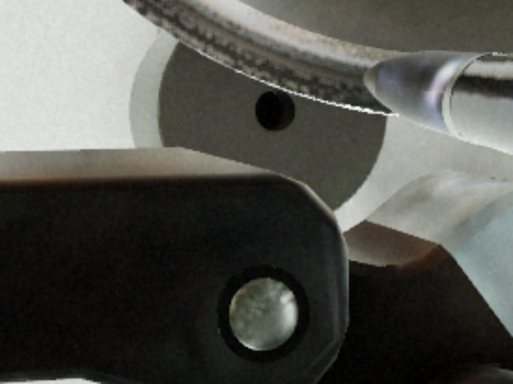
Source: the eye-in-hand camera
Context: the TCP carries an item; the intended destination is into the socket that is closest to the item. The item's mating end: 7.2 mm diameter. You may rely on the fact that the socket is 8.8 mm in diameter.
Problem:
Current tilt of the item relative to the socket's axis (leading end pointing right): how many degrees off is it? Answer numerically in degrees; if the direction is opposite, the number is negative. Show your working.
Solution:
Leading end at (372, 78)
50 mm back along its center line: (484, 98)
If it were straight, that would be at (495, 69)
The difference has a component of 10.8 px left
At about 7.11 px/mm, that's 10.8 / 7.11 = 1.5 mm
Its tail end leans asin(1.5 / 50) = 2° that way, so its leading end points right
Answer: 2
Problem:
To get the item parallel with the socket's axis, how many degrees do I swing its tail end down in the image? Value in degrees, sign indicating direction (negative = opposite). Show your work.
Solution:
Leading end at (372, 78)
50 mm back along its center line: (484, 98)
If it were straight, that would be at (495, 69)
The difference has a component of 29.5 px down in the image
At about 7.64 px/mm, that's 29.5 / 7.64 = 3.9 mm
Its tail end leans asin(3.9 / 50) = 4° that way, so its leading end points up in the image
Answer: -4
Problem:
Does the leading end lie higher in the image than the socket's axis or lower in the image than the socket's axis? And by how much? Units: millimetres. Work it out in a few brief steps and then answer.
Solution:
Leading end at (372, 78), socket at (275, 110)
Gap along the axis ≈ 75.3 mm
Pushed straight in, it lands at (257, 86)
Its miss has a component of 23.5 px up in the image
Scale that way ≈ 4.76 px/mm
Offset = 23.5 / 4.76 = 4.9 mm
Answer: Higher, 4.9 mm
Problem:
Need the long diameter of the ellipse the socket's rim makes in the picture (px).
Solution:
42 px
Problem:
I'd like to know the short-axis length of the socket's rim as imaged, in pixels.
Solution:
40 px
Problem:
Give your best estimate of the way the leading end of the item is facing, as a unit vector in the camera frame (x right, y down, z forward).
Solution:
[-0.21, 0.01, 0.98]
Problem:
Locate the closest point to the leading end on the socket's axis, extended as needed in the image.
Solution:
(395, 108)
